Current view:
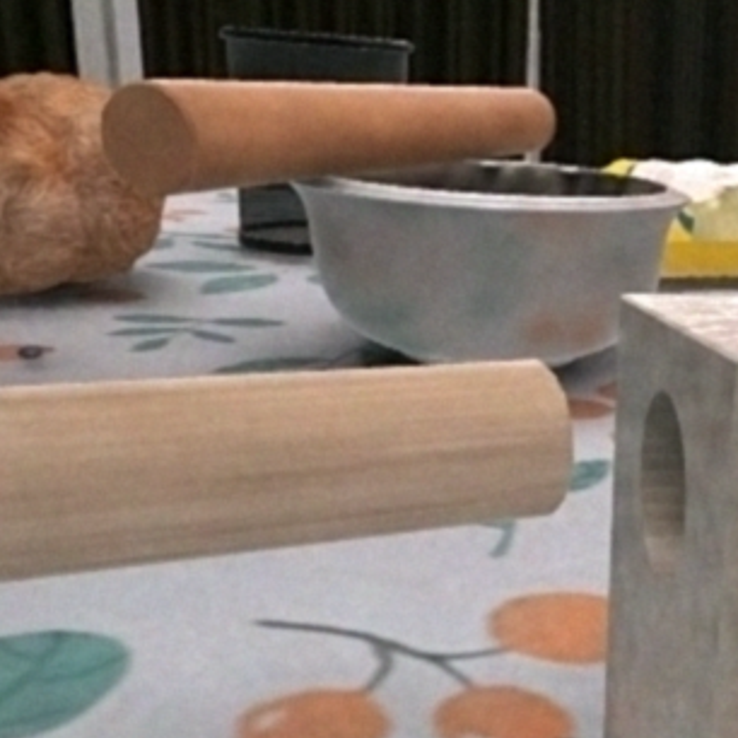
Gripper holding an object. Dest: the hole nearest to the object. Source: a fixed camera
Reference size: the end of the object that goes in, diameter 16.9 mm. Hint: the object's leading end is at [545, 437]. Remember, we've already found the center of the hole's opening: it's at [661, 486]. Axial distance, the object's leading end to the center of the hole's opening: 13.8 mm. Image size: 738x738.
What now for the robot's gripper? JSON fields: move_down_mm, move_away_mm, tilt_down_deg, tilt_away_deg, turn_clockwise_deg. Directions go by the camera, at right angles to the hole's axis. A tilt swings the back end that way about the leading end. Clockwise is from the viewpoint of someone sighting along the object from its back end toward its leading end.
{"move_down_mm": 5.6, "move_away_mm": 3.7, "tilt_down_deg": -5, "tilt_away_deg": 14, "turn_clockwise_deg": 0}

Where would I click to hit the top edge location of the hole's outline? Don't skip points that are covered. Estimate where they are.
[659, 390]

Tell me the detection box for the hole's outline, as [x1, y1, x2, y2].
[640, 390, 686, 582]

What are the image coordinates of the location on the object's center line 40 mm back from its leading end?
[139, 473]

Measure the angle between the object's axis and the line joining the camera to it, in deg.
69 deg

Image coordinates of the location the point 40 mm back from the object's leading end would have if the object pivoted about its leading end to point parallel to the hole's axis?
[146, 441]

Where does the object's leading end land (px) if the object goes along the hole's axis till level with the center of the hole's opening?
[668, 436]
